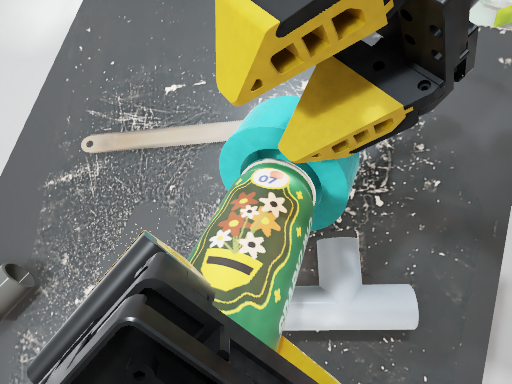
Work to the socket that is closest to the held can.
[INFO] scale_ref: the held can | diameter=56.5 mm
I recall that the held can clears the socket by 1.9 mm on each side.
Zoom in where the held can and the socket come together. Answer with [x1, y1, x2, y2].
[100, 70, 410, 380]
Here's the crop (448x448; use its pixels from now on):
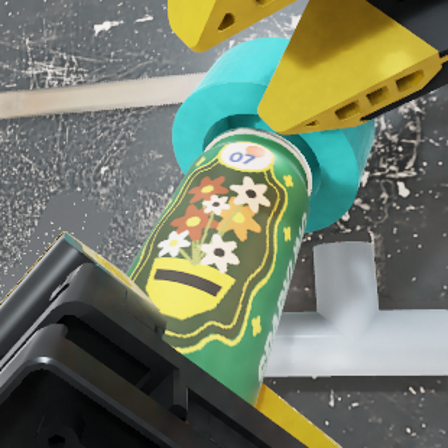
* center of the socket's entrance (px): (259,165)
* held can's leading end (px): (255,175)
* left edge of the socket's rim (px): (204,136)
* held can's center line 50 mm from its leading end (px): (223,251)
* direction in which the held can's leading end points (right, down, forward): [0.30, -0.60, 0.74]
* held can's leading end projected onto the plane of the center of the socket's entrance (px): (262,162)
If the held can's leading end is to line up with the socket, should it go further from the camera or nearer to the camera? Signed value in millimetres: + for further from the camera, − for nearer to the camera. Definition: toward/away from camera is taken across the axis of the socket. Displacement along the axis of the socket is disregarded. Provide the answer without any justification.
3
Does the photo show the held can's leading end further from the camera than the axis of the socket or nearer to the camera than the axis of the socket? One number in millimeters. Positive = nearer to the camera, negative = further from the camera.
3
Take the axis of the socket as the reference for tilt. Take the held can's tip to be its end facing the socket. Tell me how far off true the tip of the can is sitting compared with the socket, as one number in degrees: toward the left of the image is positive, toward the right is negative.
3°
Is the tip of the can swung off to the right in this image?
No.
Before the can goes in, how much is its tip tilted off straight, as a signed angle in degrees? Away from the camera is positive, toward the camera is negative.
+6°
